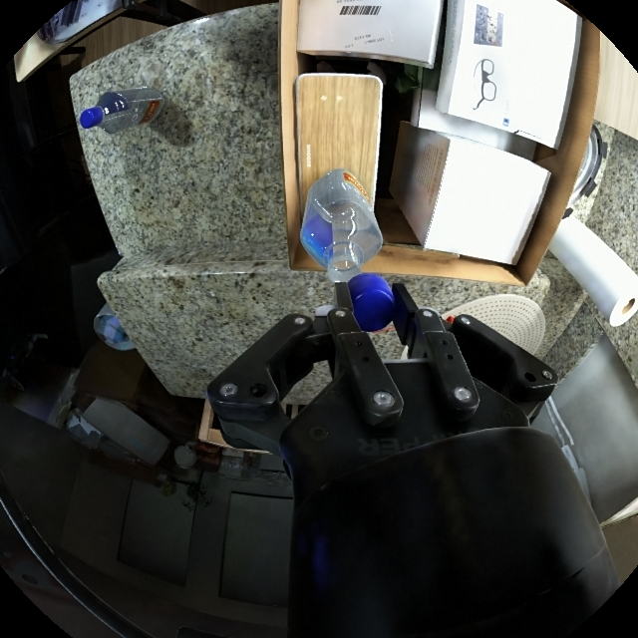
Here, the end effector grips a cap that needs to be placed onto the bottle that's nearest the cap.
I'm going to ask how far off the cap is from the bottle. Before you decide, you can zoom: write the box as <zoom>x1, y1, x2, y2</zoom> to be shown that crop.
<zoom>320, 210, 450, 340</zoom>
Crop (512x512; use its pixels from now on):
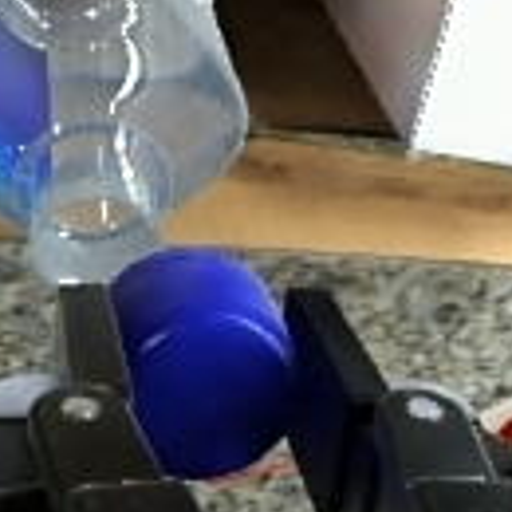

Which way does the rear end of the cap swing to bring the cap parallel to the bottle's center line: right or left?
Left

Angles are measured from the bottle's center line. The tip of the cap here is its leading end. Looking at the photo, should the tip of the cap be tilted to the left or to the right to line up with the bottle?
To the right.

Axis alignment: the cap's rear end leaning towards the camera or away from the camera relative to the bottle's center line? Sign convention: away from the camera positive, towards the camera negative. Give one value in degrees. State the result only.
-12

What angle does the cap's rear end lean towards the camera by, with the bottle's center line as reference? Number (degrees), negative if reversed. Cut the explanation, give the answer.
12

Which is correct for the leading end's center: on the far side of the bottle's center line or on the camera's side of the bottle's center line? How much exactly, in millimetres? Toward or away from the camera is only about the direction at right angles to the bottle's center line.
Camera's side, 4.6 mm

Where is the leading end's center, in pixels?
[183, 333]

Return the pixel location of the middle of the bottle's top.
[97, 249]

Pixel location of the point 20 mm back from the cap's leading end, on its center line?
[204, 397]

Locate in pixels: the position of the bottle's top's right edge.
[165, 241]

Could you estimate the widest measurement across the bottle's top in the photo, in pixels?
136 px

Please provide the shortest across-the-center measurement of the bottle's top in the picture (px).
109 px

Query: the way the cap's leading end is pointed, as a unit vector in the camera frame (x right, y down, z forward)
[-0.01, -0.53, 0.85]

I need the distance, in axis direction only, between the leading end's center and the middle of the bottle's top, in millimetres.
32.1 mm

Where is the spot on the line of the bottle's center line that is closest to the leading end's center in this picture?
[106, 363]

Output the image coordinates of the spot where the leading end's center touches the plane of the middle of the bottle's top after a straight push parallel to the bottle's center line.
[164, 221]
